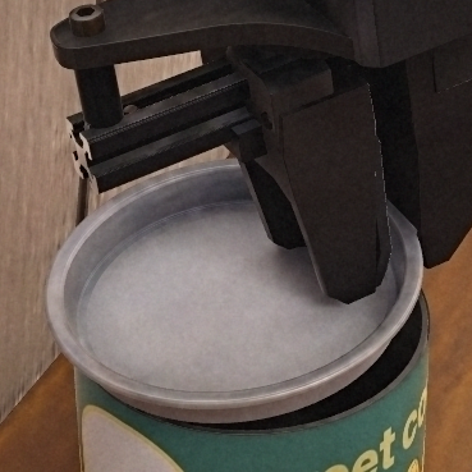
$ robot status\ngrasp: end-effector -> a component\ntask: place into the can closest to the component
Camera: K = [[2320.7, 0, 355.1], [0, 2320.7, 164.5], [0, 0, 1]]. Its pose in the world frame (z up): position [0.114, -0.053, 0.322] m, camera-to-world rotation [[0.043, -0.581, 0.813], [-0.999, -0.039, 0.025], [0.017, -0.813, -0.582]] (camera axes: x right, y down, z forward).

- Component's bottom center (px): (238, 308)
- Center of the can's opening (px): (251, 318)
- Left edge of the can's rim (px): (78, 321)
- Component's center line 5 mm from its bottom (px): (235, 287)
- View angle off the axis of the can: 51°
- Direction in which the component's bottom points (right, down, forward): [0.08, 0.79, 0.61]
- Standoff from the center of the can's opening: 5.6 mm
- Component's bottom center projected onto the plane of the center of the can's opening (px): (238, 332)
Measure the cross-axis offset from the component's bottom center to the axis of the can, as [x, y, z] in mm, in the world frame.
[4.2, -1.9, 0.0]
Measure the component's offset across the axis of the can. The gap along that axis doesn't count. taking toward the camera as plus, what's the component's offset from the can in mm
+4.0 mm
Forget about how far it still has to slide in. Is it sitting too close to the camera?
Yes
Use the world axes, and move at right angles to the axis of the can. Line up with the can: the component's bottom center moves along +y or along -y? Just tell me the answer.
-y
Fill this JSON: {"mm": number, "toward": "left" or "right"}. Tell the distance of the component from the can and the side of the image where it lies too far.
{"mm": 2.3, "toward": "left"}
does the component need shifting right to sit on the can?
yes
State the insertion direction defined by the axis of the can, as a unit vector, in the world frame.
[0.00, 0.00, -1.00]
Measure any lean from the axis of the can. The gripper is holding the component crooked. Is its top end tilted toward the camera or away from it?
toward
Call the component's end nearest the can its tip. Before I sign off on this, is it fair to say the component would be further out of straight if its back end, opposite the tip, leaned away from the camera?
No
